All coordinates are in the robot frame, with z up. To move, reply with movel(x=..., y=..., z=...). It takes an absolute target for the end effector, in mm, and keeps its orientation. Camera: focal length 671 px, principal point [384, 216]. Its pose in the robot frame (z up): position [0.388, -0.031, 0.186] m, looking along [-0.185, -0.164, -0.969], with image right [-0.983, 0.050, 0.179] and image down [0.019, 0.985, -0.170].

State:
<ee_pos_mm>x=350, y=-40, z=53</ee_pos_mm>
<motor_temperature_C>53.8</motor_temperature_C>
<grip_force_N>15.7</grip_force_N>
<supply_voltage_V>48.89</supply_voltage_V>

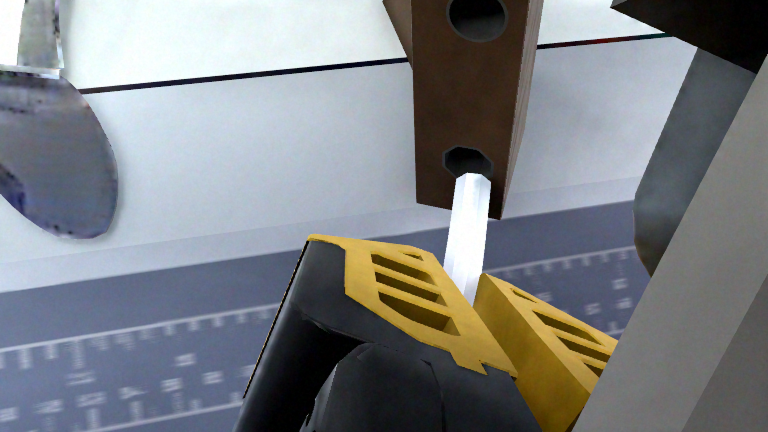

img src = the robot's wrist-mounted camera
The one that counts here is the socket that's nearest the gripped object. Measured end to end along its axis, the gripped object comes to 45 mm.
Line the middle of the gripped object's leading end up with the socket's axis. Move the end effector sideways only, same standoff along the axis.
movel(x=352, y=-42, z=54)
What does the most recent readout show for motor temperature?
53.8 C
